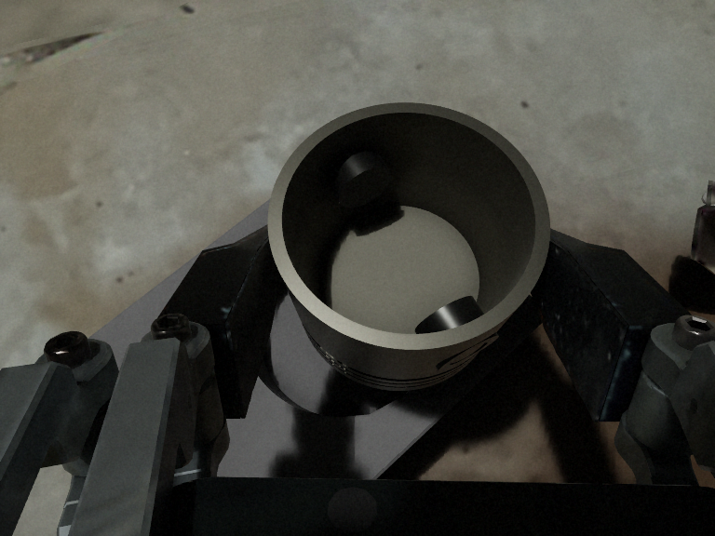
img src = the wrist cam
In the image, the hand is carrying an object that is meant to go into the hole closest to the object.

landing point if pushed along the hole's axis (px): (395, 296)
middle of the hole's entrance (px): (339, 312)
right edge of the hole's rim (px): (442, 311)
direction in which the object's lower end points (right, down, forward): [0.02, 0.40, 0.92]
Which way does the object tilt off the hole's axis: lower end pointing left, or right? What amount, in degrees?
1° left
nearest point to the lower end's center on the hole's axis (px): (338, 308)
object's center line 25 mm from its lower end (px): (400, 259)
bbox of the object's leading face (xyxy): [299, 207, 494, 391]
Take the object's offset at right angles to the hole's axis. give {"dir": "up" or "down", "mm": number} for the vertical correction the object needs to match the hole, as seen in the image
{"dir": "down", "mm": 5.0}
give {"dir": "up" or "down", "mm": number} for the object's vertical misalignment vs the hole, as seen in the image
{"dir": "up", "mm": 5.0}
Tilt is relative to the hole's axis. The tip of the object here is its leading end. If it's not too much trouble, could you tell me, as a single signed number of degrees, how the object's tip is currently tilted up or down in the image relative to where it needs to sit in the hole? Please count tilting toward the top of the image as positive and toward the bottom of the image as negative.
-5°
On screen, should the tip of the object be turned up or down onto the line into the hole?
up
